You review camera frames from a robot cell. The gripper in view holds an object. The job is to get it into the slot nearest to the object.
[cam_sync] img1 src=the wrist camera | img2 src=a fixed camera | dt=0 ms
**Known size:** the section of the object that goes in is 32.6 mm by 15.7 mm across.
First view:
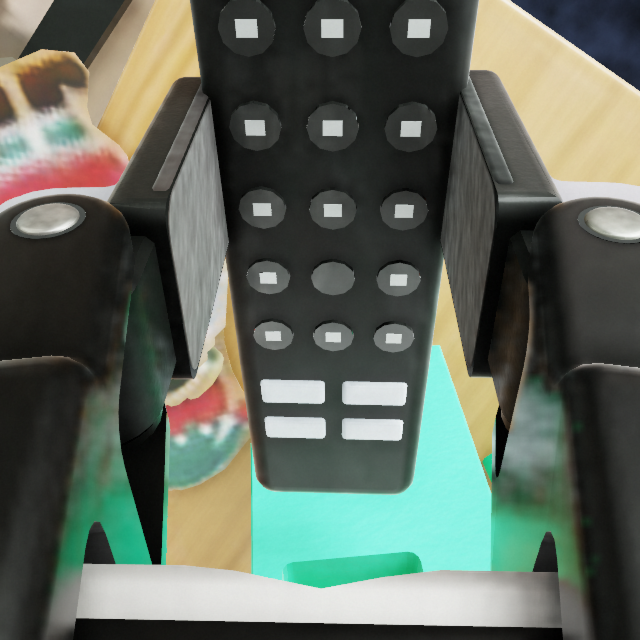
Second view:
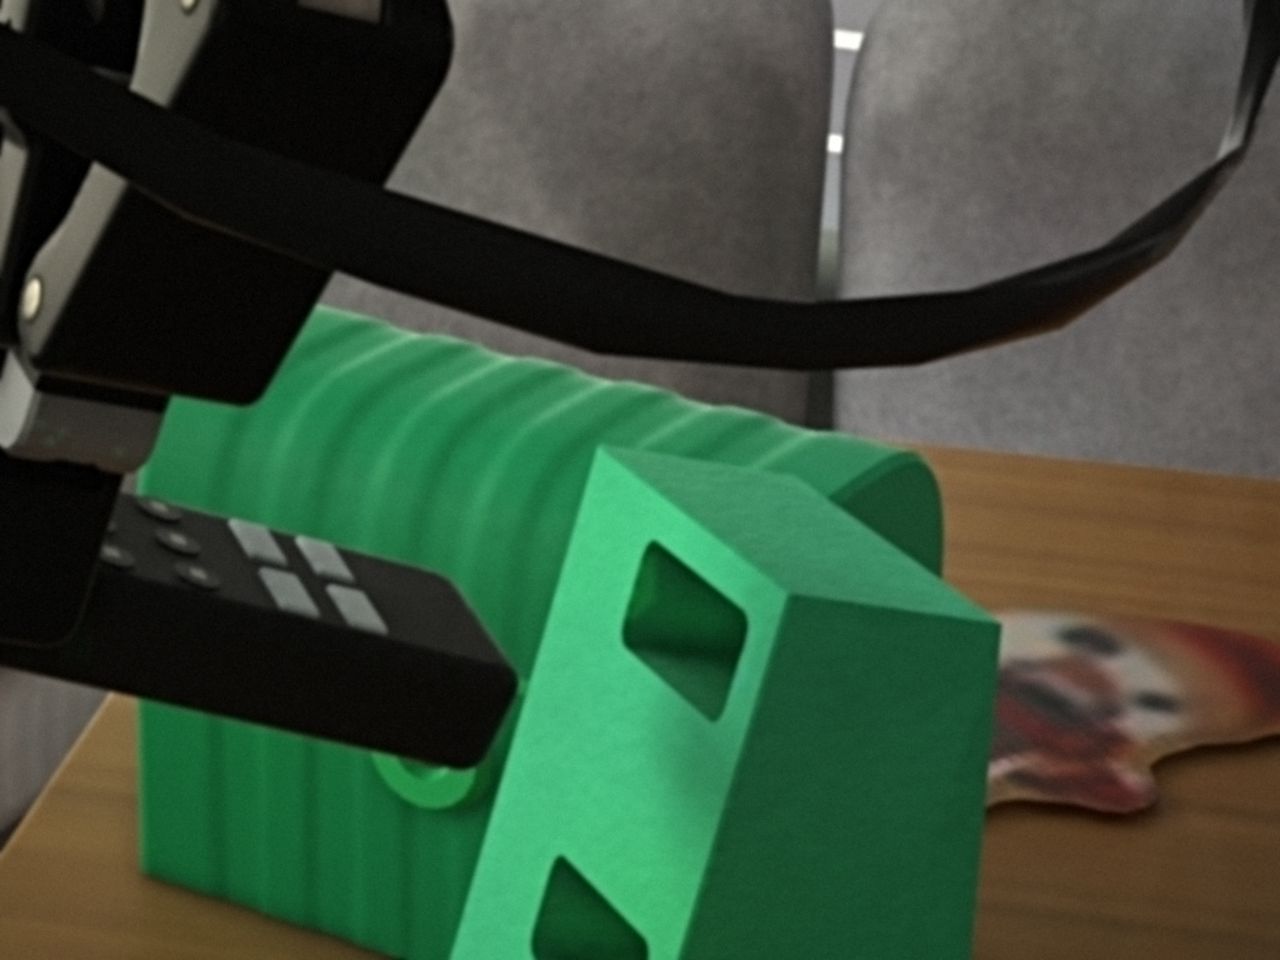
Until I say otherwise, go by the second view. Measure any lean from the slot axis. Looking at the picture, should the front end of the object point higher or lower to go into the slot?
higher

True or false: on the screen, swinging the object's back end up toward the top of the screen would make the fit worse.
True

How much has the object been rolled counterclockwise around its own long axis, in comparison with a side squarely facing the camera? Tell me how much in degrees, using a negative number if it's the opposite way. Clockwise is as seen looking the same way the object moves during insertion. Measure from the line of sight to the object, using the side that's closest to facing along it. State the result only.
-23

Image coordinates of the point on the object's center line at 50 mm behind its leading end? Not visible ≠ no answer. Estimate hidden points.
[137, 594]

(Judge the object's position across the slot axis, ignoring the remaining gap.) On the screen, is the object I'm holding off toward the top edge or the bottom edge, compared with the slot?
bottom

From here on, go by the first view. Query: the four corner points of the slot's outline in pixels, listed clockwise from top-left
[281, 563], [418, 550], [433, 614], [284, 629]

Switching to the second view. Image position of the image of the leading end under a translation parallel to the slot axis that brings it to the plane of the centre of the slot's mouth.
[673, 700]

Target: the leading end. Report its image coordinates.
[472, 675]

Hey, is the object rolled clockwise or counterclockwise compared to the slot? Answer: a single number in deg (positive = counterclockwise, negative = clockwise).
-7

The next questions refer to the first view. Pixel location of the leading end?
[335, 467]

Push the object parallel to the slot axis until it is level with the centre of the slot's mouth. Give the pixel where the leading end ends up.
[337, 553]

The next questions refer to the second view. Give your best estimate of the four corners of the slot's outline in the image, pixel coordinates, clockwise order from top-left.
[648, 533], [752, 617], [718, 729], [617, 640]

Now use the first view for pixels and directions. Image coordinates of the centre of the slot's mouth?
[354, 588]

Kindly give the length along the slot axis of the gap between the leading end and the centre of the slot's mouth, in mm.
31.5 mm

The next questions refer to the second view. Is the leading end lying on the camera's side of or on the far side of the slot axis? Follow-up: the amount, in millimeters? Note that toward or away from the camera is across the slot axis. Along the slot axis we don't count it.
Far side, 0.1 mm

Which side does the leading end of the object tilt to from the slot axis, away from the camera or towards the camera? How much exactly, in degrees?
Away, 1°

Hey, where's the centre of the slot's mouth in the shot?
[682, 629]

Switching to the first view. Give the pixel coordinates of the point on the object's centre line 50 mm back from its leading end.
[334, 291]

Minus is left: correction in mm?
3.9 mm

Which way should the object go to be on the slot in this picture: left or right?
right
